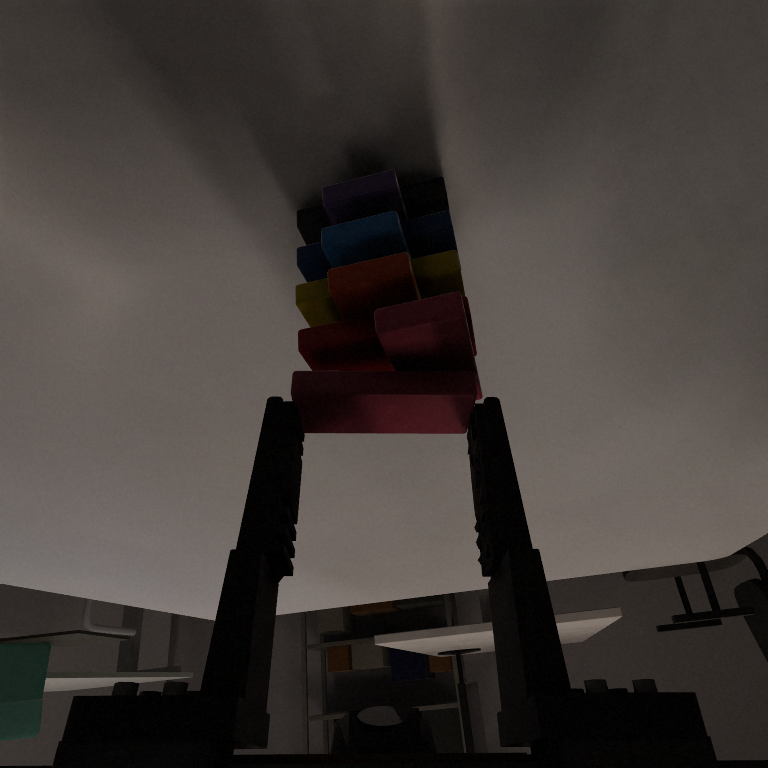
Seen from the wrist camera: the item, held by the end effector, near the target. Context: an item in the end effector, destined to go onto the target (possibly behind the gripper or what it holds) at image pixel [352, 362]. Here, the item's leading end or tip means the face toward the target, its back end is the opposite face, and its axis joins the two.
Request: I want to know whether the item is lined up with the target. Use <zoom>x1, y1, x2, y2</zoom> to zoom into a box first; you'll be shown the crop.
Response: <zoom>250, 220, 500, 470</zoom>
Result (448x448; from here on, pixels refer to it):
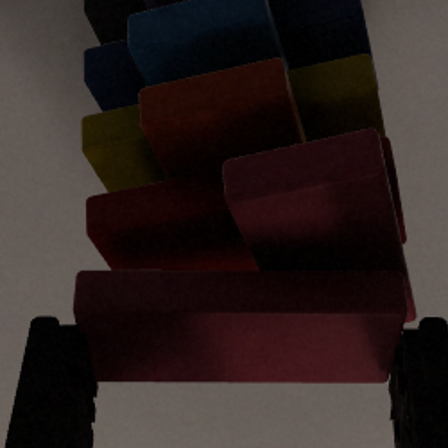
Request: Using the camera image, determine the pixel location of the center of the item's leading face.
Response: (239,308)
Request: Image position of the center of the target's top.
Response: (183,254)
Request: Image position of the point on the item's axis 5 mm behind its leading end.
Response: (239,339)
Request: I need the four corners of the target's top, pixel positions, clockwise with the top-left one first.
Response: (82,235), (246,202), (274,272), (128,299)
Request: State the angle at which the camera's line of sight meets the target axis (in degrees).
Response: 59
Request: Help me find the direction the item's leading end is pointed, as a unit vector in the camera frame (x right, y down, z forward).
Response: [-0.01, -0.84, 0.55]
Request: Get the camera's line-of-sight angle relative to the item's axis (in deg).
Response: 57
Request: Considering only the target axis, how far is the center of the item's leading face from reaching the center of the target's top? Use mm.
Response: 10 mm
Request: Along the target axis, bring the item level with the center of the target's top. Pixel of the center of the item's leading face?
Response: (233,248)
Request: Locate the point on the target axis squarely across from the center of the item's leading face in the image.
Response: (187,315)
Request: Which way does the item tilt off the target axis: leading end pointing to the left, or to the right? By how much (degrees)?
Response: 5° right
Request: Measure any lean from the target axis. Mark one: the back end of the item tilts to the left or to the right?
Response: left
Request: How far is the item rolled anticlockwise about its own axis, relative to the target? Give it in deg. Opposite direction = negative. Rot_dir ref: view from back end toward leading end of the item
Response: -14
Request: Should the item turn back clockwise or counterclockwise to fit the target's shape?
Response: counterclockwise
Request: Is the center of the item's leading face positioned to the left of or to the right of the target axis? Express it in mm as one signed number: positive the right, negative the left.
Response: 7
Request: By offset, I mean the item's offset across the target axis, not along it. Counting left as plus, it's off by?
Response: -7 mm
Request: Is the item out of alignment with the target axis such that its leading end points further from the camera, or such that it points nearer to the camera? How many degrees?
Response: 5° further
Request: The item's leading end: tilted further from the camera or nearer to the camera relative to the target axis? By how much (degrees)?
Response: 5° further
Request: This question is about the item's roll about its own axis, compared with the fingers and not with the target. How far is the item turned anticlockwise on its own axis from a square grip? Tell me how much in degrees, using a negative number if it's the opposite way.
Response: 0
